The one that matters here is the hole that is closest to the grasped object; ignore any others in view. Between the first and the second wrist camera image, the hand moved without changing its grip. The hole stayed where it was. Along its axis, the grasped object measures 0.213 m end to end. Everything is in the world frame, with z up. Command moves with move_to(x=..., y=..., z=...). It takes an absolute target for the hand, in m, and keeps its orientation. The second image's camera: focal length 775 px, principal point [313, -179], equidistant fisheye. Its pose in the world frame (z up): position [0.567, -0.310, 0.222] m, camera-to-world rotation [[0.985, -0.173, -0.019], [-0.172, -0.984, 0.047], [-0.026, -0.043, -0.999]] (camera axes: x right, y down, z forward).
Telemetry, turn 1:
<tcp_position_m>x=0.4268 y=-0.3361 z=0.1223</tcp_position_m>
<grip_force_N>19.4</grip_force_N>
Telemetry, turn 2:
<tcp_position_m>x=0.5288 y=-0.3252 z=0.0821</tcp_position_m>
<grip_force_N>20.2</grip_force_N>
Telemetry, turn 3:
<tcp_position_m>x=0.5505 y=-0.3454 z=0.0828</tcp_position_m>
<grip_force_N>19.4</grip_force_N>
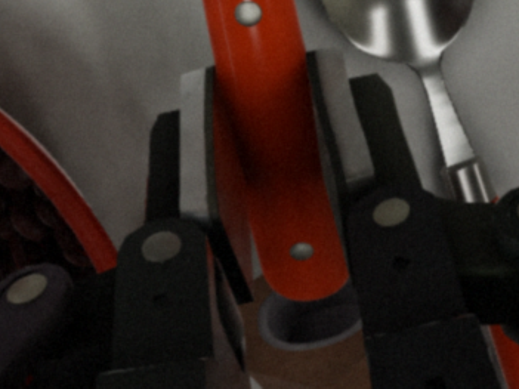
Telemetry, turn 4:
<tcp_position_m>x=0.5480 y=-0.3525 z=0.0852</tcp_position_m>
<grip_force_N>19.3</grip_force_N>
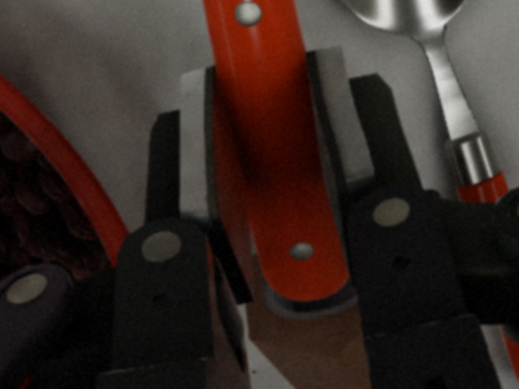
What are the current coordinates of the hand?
x=0.5480 y=-0.3525 z=0.0852
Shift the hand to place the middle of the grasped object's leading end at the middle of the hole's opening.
move_to(x=0.5480, y=-0.3581, z=0.0706)
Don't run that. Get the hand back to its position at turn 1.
move_to(x=0.4268, y=-0.3361, z=0.1223)
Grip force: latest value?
19.3 N
